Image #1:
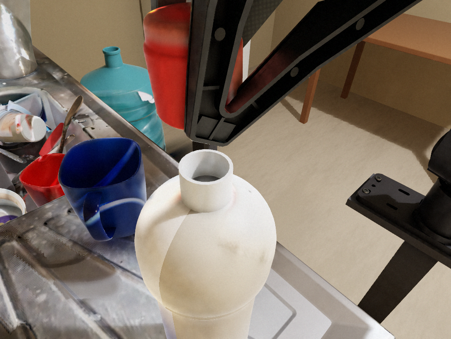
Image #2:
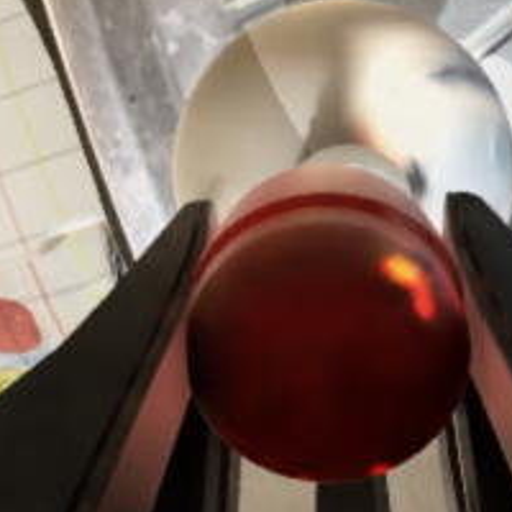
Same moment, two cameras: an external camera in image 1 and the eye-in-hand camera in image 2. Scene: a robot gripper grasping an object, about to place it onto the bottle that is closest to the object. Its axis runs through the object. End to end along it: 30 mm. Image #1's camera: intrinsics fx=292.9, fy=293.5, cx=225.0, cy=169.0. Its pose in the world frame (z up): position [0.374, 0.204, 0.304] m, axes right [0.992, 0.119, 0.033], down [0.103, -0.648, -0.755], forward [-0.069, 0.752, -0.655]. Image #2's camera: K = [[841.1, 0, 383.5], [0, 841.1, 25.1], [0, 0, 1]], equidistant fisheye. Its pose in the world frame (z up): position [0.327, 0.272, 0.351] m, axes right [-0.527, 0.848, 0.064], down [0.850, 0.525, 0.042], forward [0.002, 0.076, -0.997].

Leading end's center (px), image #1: (200, 109)
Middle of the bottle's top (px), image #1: (206, 165)
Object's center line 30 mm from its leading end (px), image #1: (189, 9)
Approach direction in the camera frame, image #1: [-0.03, 0.75, 0.66]
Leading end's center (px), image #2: (327, 276)
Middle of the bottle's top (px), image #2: (350, 234)
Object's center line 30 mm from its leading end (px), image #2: (328, 367)
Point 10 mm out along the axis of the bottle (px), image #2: (352, 254)
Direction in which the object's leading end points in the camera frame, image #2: [-0.07, 0.03, 1.00]
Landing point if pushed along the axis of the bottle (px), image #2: (328, 215)
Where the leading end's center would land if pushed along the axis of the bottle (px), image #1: (201, 172)
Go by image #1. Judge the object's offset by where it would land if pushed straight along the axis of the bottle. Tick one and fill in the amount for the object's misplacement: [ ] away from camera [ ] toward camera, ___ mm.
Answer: Toward camera, 4.3 mm
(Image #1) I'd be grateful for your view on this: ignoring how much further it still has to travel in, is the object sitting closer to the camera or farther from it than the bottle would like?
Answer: closer
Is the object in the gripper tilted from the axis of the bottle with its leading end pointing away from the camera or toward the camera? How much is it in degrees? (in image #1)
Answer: Away, 1°
